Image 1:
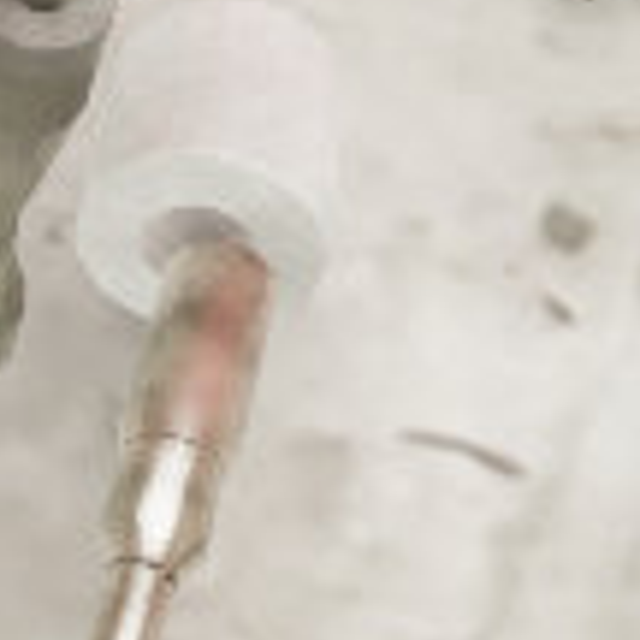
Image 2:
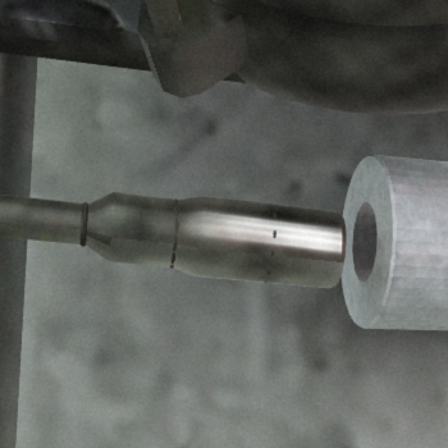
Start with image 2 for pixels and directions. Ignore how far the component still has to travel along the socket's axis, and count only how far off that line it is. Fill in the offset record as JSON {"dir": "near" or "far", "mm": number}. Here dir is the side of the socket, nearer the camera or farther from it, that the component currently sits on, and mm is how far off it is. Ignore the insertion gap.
{"dir": "near", "mm": 4.3}

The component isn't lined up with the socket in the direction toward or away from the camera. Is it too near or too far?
Too near

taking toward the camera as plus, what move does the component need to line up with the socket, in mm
-4.3 mm

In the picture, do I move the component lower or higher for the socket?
Move it higher in the picture.

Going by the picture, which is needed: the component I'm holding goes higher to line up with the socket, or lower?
higher

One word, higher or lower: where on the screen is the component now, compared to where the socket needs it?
lower

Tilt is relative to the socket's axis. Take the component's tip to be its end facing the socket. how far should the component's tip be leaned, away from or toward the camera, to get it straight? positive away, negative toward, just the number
+3°

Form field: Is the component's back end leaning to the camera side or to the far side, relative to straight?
The back end leans 3° to the far side.

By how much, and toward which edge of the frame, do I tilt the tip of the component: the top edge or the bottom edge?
3° toward the top edge

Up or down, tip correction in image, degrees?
Up 3°
